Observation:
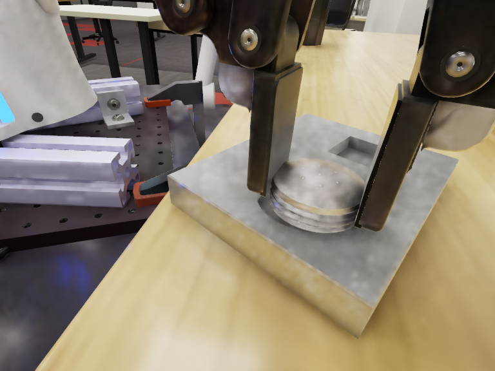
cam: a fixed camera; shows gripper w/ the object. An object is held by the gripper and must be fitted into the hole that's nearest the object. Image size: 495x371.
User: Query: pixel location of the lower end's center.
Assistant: [314, 201]
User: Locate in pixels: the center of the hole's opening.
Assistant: [305, 197]
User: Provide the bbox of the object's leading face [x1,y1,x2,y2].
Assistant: [268, 177, 361, 233]
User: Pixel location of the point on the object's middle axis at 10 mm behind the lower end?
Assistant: [319, 176]
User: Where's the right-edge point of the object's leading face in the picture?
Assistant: [361, 211]
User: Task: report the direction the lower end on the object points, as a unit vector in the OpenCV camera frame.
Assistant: [-0.05, 0.83, 0.56]
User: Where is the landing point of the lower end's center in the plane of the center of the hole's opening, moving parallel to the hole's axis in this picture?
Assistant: [312, 210]
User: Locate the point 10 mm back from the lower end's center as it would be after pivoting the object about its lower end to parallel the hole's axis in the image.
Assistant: [319, 176]
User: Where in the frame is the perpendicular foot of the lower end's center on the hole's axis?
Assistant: [307, 188]
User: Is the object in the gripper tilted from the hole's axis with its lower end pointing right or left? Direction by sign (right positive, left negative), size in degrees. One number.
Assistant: -1
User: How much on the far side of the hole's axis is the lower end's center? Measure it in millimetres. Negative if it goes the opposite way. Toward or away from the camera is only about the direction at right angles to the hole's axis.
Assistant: -7.1
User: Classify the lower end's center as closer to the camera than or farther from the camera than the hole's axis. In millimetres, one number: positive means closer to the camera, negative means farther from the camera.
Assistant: +7.1
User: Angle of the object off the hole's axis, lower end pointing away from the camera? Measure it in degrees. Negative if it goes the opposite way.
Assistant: -1
